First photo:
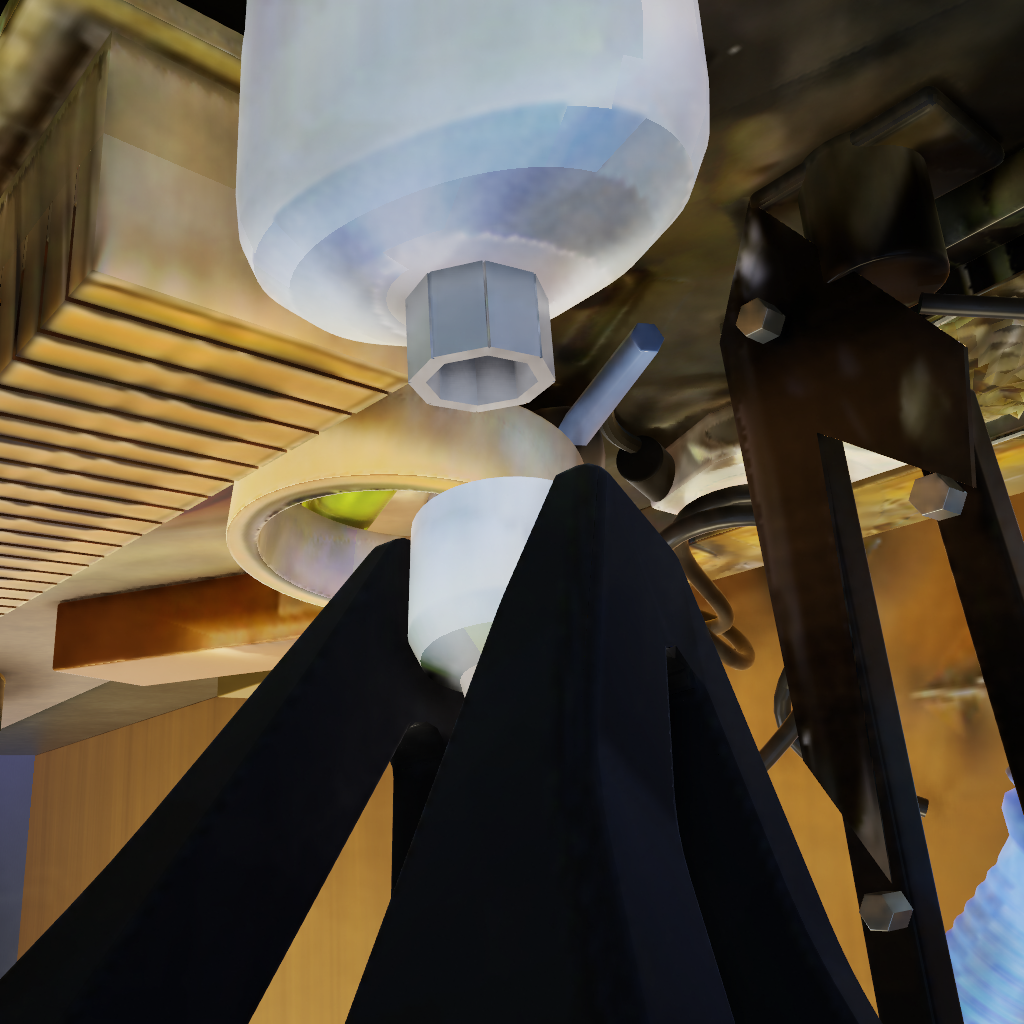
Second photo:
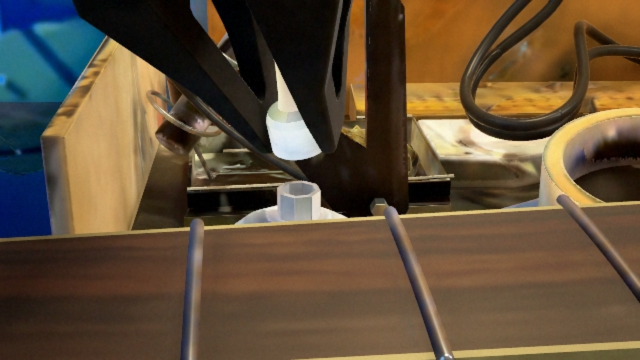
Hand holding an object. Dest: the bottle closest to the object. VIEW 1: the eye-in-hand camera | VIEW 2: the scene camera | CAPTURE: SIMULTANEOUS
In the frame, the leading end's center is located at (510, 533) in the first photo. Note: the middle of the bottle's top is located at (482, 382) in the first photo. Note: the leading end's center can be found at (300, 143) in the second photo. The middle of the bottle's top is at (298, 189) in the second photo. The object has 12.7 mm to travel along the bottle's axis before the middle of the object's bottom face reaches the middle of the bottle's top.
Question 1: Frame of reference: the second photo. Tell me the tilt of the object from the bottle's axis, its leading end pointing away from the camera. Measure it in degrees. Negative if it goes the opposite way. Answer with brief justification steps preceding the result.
If it were straight, the object would be seen about 69° from end-on
It's seen about 58° from end-on
Its rear end leans 69 - 58 = 11° towards the camera, so its leading end points away from the camera
Final answer: +11
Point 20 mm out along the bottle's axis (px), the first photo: (495, 614)
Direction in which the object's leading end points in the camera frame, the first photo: [-0.03, -0.84, 0.54]
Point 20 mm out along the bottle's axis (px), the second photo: (298, 122)
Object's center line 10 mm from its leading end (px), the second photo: (294, 113)
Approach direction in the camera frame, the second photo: [0.00, 0.92, 0.40]
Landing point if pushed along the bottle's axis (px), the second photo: (301, 185)
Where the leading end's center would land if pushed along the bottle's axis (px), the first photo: (501, 392)
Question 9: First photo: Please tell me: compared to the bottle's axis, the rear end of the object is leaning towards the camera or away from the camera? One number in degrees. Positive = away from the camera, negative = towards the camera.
-15
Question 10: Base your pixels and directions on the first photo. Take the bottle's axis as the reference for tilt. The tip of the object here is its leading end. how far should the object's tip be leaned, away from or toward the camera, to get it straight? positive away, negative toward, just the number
-15°
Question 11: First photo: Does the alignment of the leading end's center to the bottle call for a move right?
No
